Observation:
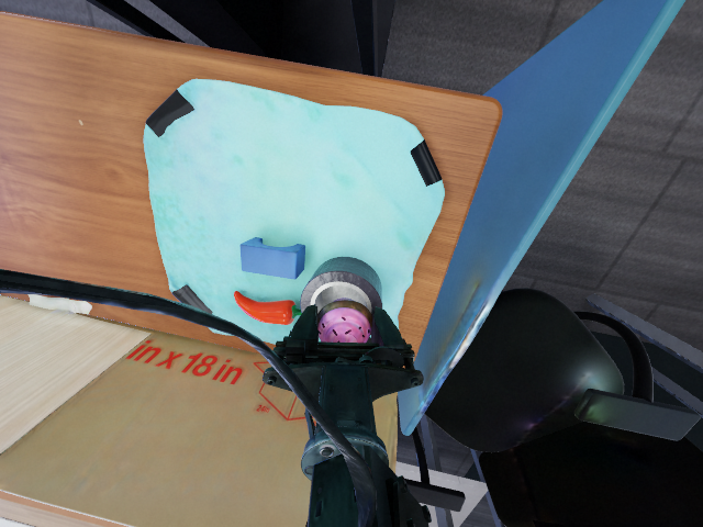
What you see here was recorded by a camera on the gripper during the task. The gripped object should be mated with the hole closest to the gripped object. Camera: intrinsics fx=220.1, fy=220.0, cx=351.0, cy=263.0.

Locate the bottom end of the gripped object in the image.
(343, 310)

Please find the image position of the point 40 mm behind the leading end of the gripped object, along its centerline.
(344, 338)

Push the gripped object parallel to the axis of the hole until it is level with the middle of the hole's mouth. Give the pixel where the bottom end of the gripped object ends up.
(344, 309)

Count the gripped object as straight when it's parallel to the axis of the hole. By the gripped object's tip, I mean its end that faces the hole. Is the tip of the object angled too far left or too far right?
Too far left

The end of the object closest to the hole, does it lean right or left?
It leans left.

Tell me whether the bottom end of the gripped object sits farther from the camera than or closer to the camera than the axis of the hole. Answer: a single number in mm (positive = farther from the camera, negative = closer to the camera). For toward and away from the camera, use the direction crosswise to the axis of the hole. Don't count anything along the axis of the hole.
-2

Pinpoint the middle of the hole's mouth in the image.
(340, 309)

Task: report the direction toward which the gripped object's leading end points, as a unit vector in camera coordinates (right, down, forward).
[-0.04, -0.37, 0.93]

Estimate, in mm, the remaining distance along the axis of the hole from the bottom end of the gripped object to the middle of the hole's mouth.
3 mm
